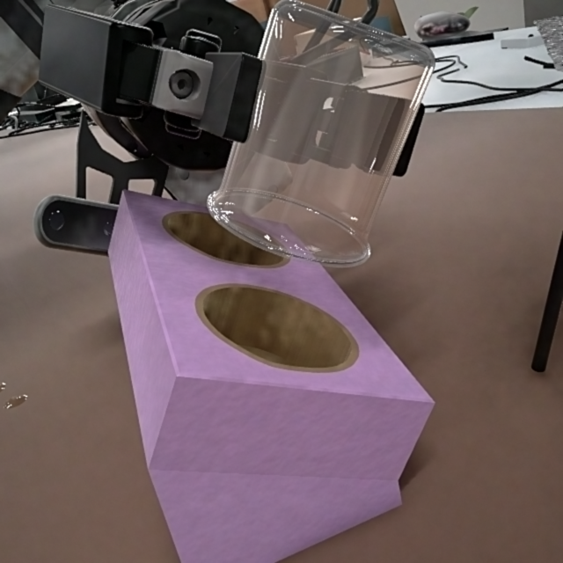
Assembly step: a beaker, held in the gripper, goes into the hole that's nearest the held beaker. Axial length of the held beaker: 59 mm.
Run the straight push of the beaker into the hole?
No. Swing the beaker's tail end 2° away from the camera, pivoting on its leading end. Shift the beaker 6.7 mm right and 9.3 mm away from the camera. Then guide it straight in.
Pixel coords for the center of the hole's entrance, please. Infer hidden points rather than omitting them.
(277, 324)
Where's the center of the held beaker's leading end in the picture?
(288, 228)
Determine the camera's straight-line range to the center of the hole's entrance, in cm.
21.2 cm
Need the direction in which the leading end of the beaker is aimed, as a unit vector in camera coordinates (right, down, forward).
[-0.31, 0.87, 0.39]
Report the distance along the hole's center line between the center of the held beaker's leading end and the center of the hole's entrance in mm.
34.1 mm
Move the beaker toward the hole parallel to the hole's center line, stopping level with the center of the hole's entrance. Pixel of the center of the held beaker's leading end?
(253, 329)
